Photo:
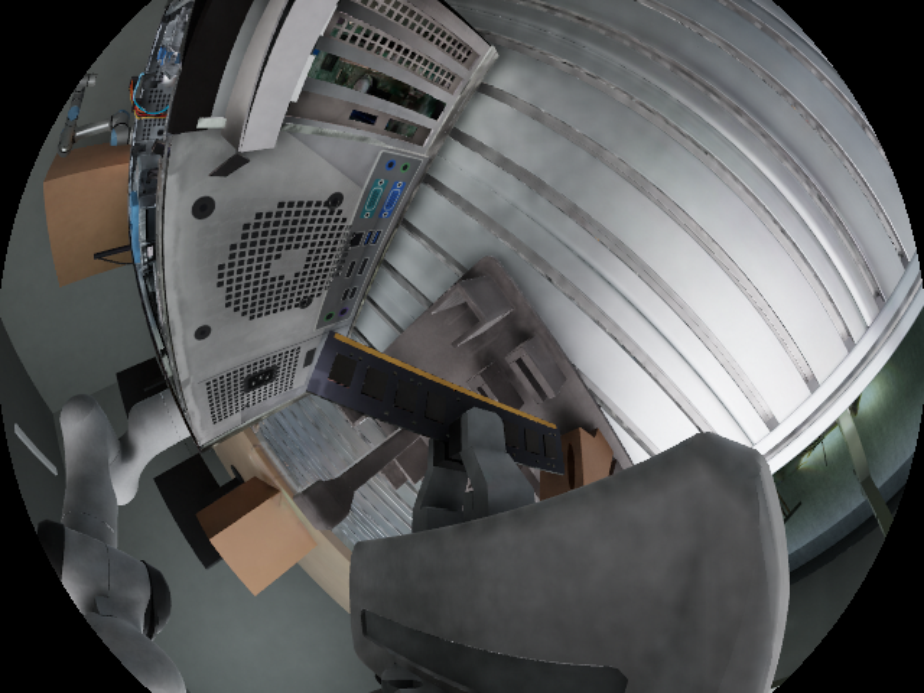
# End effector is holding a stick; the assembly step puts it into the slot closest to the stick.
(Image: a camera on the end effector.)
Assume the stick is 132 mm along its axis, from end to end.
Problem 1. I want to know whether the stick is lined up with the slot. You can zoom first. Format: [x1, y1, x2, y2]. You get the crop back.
[360, 300, 660, 600]
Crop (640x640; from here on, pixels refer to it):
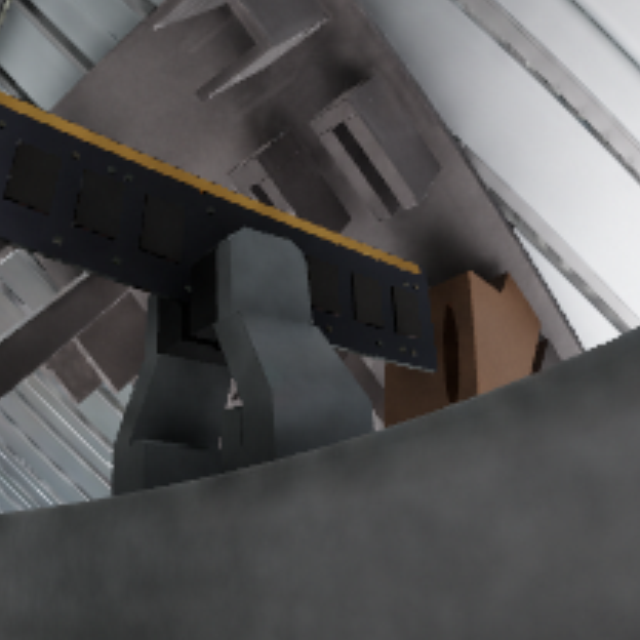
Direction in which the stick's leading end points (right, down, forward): [0.84, 0.39, 0.38]
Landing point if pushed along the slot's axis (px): (461, 338)

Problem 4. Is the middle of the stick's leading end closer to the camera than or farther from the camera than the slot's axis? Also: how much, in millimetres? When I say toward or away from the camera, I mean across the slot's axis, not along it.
Closer, 0.8 mm

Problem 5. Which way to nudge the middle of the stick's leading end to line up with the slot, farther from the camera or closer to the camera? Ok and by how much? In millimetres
Farther, 0.8 mm

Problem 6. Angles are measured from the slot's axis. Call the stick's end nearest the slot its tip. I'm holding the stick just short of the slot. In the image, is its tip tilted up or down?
Up

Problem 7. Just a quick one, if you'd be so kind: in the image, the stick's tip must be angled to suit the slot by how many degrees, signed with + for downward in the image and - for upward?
+10°
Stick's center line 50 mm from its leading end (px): (277, 269)
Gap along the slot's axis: 15.4 mm
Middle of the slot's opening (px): (451, 351)
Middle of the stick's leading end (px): (429, 318)
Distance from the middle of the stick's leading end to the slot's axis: 4.5 mm
